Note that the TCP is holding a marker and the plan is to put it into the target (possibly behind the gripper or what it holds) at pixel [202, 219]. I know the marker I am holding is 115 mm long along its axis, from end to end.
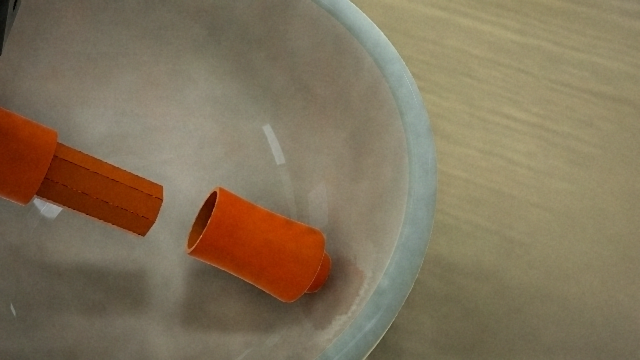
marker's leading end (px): [149, 211]
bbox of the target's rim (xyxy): [187, 190, 217, 249]
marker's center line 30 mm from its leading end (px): [26, 162]
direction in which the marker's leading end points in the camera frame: [0.80, 0.37, 0.46]
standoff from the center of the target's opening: 11.2 mm
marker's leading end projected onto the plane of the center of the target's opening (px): [193, 231]
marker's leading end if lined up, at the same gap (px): [158, 199]
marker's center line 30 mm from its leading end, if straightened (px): [27, 155]

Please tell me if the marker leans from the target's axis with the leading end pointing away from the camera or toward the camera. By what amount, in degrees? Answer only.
away, 11°

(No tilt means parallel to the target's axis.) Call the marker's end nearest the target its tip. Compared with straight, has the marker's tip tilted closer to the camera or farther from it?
Farther from the camera.

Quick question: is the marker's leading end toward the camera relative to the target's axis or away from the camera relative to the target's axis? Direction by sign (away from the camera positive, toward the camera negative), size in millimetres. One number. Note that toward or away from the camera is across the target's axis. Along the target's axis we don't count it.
4.1

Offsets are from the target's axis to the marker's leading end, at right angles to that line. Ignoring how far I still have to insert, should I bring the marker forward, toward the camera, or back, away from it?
I should bring it forward.

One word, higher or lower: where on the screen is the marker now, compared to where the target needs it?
lower

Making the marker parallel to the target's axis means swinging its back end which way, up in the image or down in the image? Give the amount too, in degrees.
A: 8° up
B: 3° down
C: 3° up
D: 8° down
C

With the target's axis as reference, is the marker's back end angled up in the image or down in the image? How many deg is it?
down, 3°
